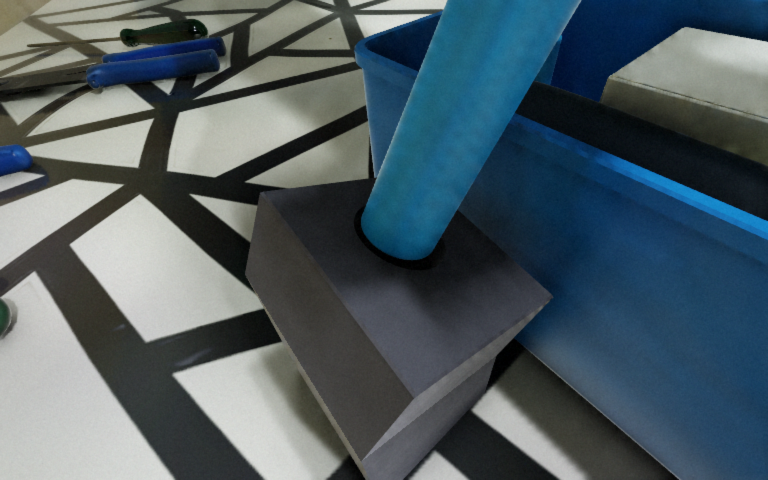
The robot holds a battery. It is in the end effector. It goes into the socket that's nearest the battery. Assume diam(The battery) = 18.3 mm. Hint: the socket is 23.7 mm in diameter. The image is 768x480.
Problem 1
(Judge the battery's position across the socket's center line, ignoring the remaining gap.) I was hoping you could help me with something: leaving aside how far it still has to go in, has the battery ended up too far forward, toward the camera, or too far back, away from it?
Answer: forward
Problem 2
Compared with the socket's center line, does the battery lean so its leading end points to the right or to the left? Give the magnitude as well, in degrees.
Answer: 0 deg
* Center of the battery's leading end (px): (397, 233)
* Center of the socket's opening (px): (400, 233)
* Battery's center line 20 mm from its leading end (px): (432, 160)
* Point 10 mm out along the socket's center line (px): (417, 201)
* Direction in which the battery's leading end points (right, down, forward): [-0.34, 0.72, 0.61]
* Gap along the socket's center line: 1.3 mm
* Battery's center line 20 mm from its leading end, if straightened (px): (433, 160)
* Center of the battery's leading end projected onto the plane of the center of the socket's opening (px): (395, 237)
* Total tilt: 1 deg
